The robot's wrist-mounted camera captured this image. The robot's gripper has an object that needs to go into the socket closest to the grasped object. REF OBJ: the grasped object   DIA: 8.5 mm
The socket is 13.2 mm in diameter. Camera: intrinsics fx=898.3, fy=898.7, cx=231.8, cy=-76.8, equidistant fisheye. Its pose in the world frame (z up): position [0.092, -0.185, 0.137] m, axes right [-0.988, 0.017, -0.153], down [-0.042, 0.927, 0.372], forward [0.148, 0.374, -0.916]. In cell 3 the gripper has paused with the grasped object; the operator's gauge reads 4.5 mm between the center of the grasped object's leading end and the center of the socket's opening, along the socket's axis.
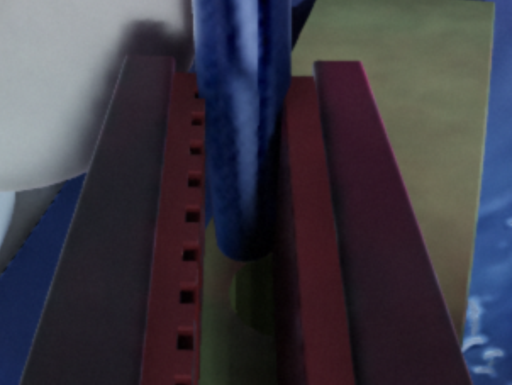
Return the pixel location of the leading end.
(247, 248)

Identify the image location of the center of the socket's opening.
(293, 292)

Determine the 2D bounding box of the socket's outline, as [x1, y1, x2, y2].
[229, 250, 356, 338]

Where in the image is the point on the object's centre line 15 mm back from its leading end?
(244, 126)

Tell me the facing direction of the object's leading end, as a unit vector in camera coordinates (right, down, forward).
[0.03, 0.94, 0.33]

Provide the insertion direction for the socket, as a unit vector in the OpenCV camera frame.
[0.02, 0.93, 0.37]

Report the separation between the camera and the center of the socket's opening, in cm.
9.5 cm

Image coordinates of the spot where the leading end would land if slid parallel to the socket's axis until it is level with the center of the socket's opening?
(247, 279)

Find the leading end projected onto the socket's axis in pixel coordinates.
(294, 261)

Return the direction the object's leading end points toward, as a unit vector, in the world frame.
[-0.02, 1.00, 0.05]

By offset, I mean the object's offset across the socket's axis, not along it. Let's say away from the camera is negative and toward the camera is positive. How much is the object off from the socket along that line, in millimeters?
-1.9 mm

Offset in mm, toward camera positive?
-1.9 mm

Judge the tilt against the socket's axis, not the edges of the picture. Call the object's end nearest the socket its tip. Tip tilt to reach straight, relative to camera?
2.8° away from the camera.

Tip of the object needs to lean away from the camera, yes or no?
Yes

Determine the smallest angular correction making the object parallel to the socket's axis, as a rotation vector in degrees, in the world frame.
[-3, 0, -1]

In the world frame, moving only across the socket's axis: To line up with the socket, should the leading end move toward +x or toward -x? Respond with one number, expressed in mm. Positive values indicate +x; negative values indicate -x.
-4.9
